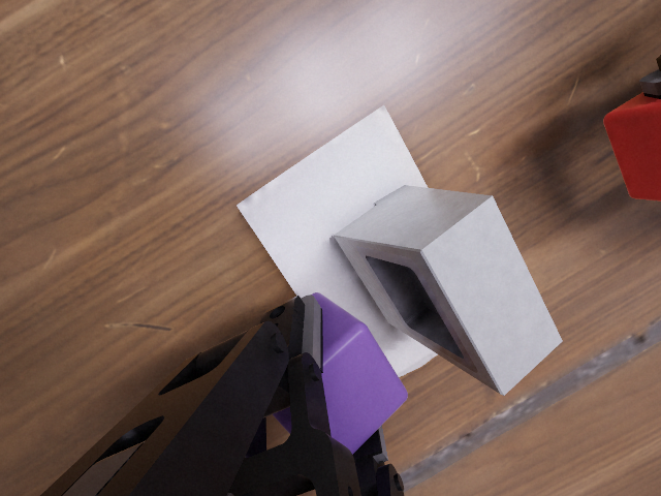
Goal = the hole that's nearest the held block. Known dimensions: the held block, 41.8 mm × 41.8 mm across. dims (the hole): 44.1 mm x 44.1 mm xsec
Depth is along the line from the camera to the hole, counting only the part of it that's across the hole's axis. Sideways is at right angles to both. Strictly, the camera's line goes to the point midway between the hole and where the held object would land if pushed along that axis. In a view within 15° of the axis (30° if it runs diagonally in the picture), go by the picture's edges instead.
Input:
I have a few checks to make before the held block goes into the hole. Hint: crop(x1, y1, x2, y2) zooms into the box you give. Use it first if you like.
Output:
crop(200, 130, 530, 460)
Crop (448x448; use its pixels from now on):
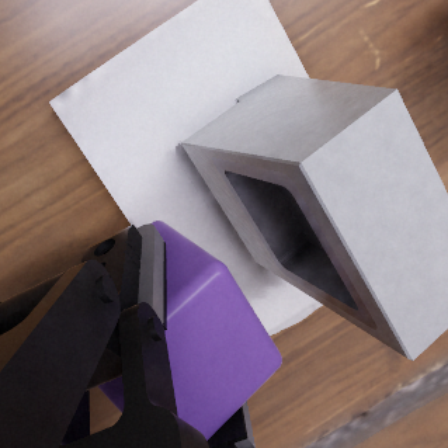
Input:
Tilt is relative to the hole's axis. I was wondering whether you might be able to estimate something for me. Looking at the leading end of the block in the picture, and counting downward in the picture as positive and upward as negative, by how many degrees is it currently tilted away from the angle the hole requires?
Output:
-3.4°
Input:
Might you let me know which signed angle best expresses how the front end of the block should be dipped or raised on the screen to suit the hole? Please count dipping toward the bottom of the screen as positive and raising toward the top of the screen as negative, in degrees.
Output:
+3.4°
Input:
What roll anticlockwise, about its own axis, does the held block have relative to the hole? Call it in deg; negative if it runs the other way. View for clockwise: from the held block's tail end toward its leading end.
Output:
-9.9
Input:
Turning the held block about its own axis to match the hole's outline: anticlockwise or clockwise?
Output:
Anticlockwise
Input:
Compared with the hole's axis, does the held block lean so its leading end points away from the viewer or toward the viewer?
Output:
Away
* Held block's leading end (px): (219, 283)
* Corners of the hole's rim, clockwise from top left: (221, 169), (288, 187), (361, 313), (281, 266)
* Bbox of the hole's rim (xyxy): [221, 169, 361, 313]
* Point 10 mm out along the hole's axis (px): (260, 253)
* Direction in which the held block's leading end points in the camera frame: [0.76, -0.59, 0.27]
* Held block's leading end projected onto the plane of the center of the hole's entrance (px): (283, 232)
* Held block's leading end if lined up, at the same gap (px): (220, 285)
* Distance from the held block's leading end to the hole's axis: 0.6 mm
